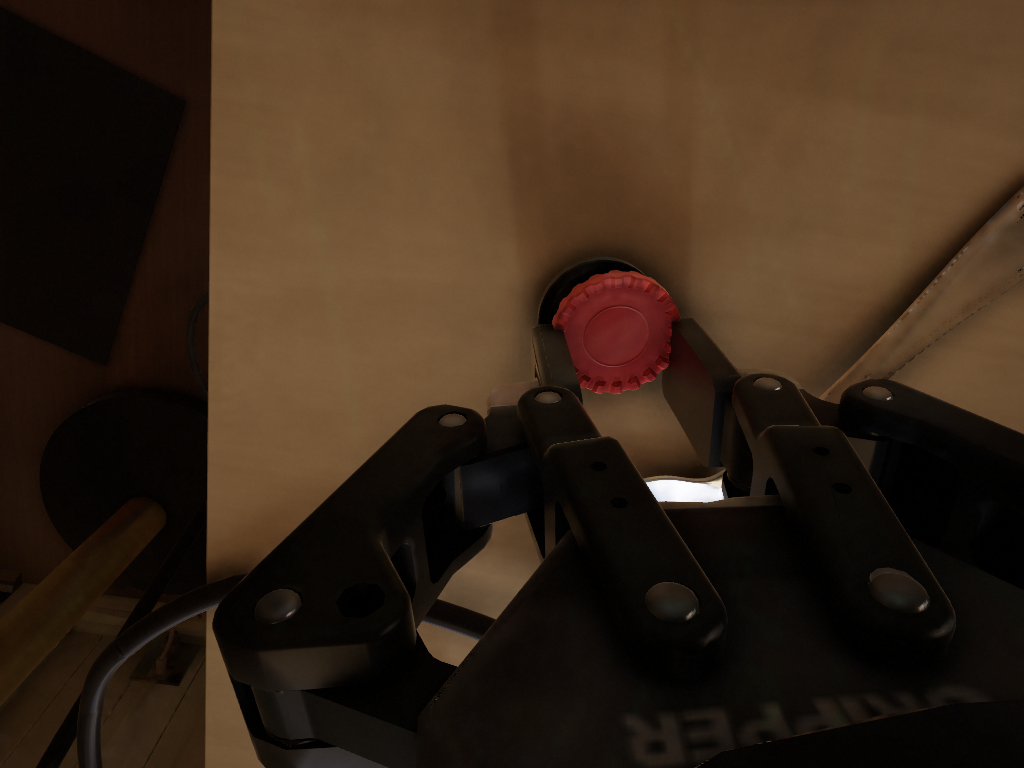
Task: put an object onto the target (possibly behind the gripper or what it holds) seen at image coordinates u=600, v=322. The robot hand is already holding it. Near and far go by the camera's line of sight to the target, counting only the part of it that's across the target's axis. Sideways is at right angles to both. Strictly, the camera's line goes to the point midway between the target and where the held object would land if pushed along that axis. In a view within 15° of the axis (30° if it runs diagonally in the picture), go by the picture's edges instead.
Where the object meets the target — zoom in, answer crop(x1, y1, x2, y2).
crop(420, 210, 690, 480)
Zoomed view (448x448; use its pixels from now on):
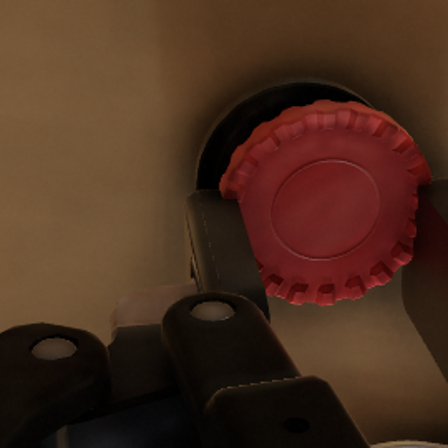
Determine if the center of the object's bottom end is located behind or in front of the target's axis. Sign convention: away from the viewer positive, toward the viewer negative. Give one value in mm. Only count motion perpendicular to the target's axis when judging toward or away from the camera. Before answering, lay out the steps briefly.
Leading end at (320, 198), target at (300, 186)
Gap along the axis ≈ 3.3 mm
Pushed straight on, it lands at (317, 192)
Its miss has a component of 12.7 px away from the viewer
Scale that way ≈ 6.17 px/mm
Offset = 12.7 / 6.17 = 2.1 mm
Answer: 2.1
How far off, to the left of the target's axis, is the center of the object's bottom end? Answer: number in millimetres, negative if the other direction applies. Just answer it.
-2.1
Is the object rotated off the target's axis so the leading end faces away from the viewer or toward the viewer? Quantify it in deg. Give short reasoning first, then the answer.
Leading end at (320, 198)
10 mm back along its center line: (335, 228)
If it were straight, that would be at (330, 219)
The difference has a component of 10.3 px away from the viewer
At about 6.55 px/mm, that's 10.3 / 6.55 = 1.6 mm
Its back end leans asin(1.6 / 10) = 9° that way, so its leading end points toward the viewer
Answer: Toward, 9°
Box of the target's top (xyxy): [196, 82, 403, 283]
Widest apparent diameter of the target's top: 211 px
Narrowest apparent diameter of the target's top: 197 px
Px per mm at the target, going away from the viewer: 6.2
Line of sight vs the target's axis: 18°
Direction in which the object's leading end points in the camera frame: [-0.08, -0.49, 0.87]
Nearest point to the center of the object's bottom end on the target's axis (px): (302, 192)
